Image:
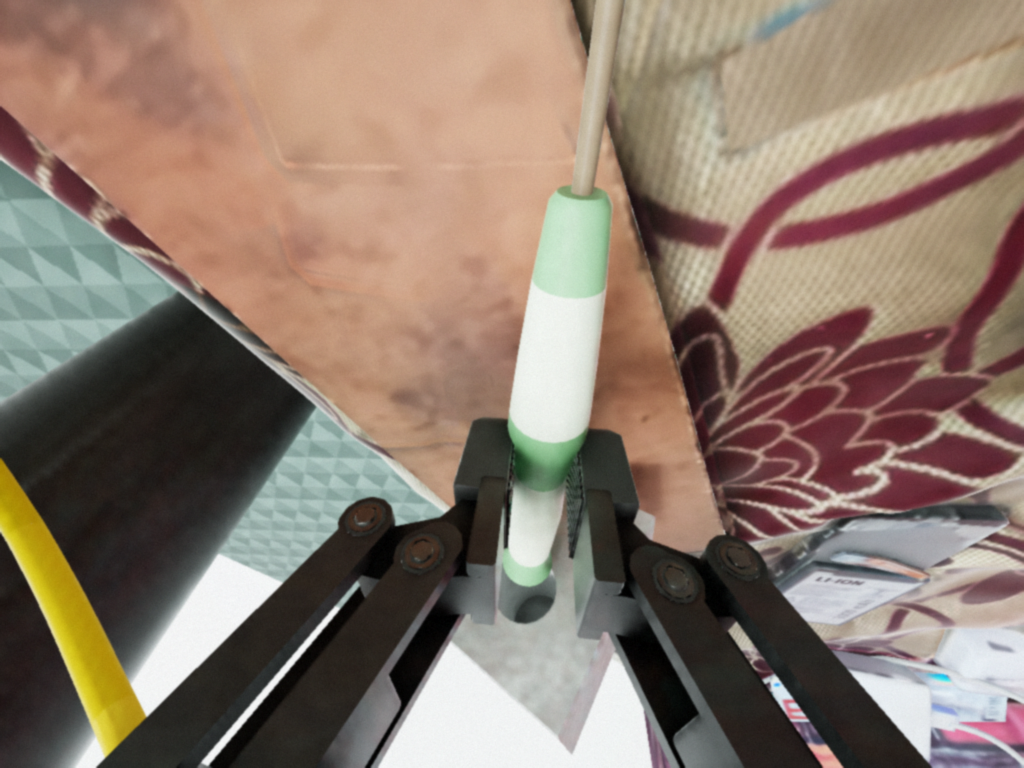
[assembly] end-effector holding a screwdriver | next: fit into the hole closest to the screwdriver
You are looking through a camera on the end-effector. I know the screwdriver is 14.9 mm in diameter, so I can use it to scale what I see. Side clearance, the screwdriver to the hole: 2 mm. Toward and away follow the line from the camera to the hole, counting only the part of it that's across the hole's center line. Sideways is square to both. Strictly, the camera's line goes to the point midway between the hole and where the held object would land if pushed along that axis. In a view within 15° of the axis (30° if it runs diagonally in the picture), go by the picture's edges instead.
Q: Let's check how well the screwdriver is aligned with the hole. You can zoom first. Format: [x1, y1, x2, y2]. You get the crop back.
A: [390, 460, 630, 700]
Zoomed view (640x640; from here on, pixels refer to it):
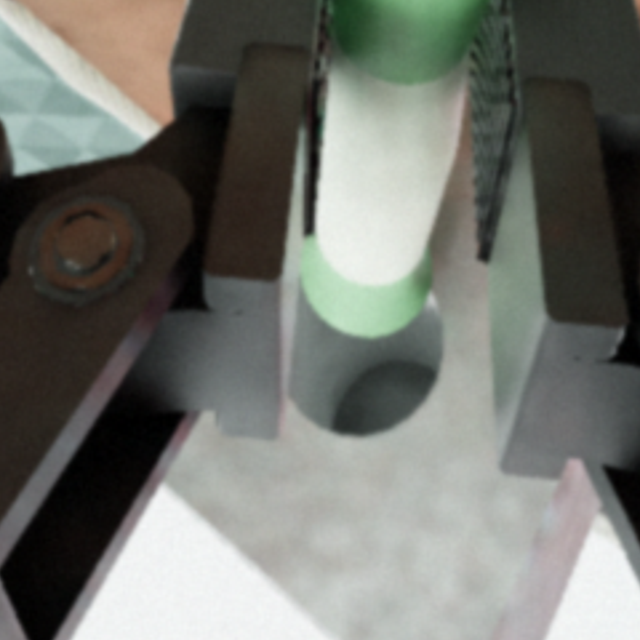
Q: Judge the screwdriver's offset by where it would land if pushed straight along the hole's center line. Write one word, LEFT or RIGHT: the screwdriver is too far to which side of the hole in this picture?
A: RIGHT
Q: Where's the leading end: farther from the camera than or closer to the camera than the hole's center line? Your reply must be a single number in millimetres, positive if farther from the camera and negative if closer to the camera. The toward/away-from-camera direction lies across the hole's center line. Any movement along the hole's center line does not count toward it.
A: 5
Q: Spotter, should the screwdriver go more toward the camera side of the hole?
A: Yes
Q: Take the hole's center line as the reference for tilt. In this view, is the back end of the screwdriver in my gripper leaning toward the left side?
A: No
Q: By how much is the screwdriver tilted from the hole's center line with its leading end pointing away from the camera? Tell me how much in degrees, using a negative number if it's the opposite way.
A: 7
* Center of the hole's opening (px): [359, 338]
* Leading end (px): [365, 271]
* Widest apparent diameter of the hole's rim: 185 px
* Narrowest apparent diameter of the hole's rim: 167 px
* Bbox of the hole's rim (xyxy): [275, 253, 443, 436]
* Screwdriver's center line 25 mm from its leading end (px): [380, 169]
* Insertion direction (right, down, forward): [0.19, 0.74, 0.64]
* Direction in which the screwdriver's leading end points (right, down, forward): [-0.03, 0.73, 0.69]
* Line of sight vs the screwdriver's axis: 21 deg
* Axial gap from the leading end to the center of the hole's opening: 3 mm
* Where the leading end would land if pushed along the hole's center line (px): [369, 282]
